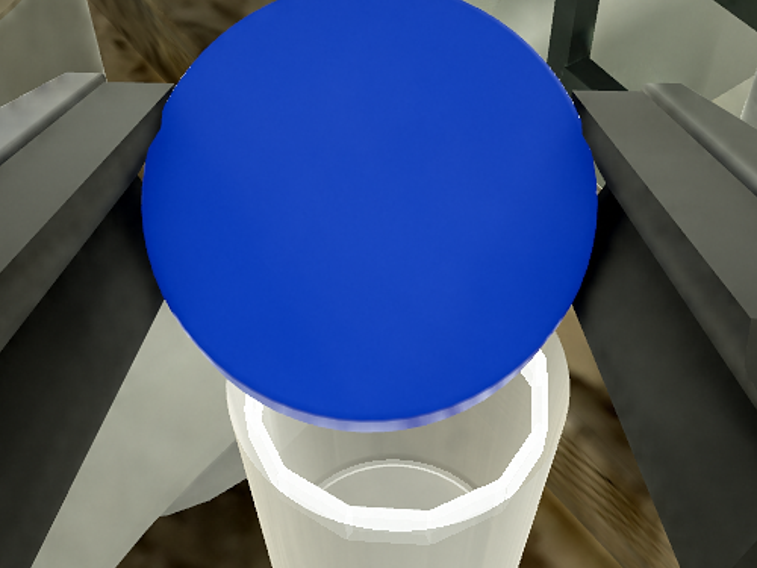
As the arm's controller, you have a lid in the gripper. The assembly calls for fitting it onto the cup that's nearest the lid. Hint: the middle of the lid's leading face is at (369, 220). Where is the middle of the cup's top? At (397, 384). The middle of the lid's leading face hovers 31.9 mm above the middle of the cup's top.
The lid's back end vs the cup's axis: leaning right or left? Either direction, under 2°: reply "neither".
neither
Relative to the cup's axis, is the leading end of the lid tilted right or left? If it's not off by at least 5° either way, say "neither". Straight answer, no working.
neither
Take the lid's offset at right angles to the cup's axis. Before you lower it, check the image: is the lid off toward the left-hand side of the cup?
Yes
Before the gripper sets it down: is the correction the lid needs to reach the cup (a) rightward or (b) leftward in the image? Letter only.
a
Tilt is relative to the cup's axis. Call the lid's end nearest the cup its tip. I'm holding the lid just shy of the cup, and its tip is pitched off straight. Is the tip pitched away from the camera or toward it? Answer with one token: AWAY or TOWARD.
AWAY
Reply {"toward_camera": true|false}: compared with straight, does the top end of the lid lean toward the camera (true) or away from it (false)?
{"toward_camera": true}
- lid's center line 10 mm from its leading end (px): (369, 193)
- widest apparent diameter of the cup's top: 304 px
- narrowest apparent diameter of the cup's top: 253 px
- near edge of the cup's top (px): (397, 523)
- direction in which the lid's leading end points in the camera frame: [0.00, 0.17, 0.99]
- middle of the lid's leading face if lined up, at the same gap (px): (400, 220)
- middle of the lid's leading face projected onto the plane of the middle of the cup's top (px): (371, 383)
